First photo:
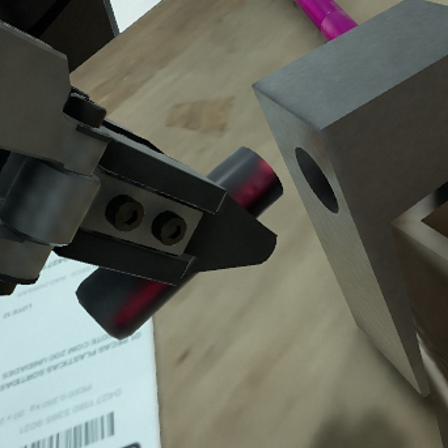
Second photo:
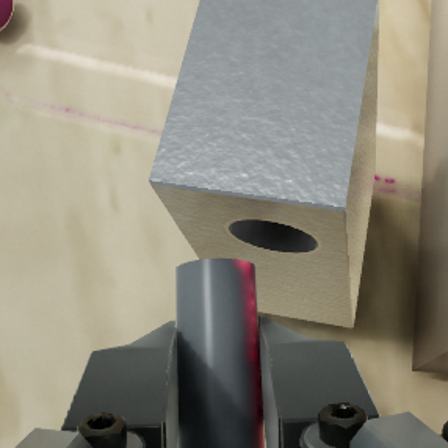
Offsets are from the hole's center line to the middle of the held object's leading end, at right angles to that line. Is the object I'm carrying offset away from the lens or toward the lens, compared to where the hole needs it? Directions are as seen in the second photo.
It's offset toward the lens.
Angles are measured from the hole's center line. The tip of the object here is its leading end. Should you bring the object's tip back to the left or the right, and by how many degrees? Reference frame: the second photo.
The right, 15°
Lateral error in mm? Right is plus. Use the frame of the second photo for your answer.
-9.8 mm
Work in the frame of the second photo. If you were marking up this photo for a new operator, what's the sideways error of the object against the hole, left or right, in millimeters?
Left, 9.8 mm
